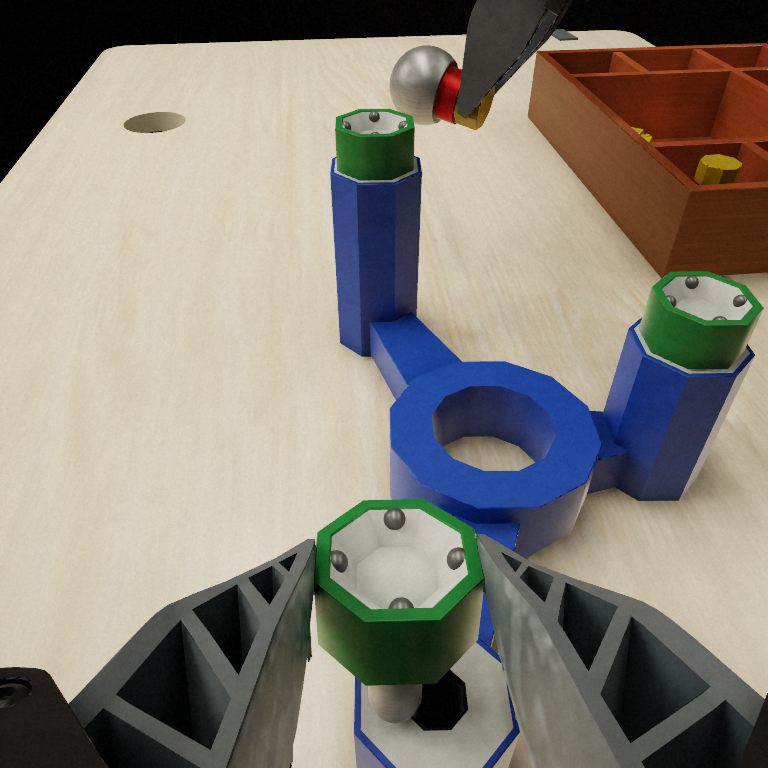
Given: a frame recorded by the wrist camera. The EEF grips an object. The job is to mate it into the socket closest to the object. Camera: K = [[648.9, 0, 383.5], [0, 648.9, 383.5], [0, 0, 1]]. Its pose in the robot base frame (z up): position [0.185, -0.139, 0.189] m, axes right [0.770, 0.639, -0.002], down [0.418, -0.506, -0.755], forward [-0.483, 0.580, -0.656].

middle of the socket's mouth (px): x=434, y=696
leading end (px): x=394, y=702
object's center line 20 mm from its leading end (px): x=396, y=642
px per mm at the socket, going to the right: 4.5
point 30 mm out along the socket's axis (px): x=442, y=629
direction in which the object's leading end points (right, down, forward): [0.00, 0.86, 0.51]
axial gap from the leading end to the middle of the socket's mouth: 3 mm
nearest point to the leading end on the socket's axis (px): x=435, y=690
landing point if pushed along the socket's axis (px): x=394, y=708
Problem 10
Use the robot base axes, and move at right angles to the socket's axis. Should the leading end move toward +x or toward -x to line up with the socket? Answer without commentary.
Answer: +x
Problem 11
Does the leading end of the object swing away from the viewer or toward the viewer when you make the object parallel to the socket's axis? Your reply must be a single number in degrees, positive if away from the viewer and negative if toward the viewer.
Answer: 10.2
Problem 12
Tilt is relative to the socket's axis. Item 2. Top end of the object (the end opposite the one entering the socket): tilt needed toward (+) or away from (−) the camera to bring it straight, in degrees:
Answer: 10.2°
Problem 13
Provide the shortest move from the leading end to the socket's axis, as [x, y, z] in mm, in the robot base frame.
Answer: [5.3, 7.7, 0.0]
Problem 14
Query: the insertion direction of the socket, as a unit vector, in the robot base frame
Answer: [0.00, 0.00, -1.00]
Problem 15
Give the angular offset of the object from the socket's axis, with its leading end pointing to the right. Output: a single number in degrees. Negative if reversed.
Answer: 0.8
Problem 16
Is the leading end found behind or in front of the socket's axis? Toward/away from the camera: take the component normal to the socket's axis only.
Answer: in front
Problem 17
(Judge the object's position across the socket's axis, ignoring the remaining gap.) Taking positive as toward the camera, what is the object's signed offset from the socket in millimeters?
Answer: +4 mm
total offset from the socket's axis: 9 mm
